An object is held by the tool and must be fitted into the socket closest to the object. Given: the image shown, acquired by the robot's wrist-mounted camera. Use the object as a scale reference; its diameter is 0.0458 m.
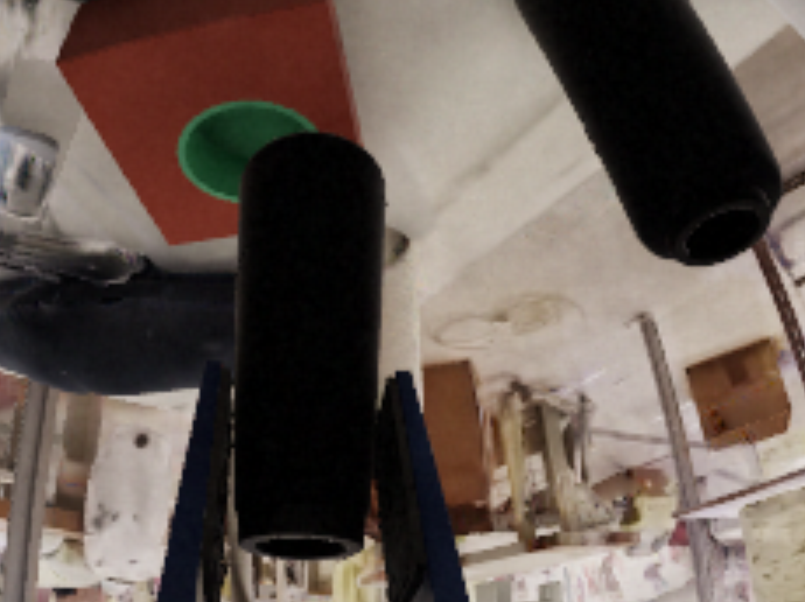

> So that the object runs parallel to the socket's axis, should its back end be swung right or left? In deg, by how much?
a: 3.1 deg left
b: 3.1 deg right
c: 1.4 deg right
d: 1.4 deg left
b
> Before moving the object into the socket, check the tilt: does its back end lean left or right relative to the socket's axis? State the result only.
left
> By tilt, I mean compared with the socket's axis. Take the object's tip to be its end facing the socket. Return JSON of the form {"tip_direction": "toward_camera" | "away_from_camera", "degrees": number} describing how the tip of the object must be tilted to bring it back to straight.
{"tip_direction": "toward_camera", "degrees": 4.5}
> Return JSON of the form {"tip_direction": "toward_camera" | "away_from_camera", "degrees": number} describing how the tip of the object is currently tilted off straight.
{"tip_direction": "away_from_camera", "degrees": 4.5}
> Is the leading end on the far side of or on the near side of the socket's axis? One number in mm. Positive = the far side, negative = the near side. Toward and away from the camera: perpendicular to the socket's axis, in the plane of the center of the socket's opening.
-10.5
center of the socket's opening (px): [251, 156]
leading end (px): [313, 181]
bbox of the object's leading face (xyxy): [245, 128, 381, 226]
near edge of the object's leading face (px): [316, 128]
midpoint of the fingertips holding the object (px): [305, 408]
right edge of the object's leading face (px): [381, 184]
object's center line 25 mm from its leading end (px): [311, 239]
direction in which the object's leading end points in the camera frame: [0.03, -0.81, 0.59]
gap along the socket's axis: 20.9 mm
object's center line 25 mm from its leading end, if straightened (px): [315, 244]
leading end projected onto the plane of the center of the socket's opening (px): [311, 135]
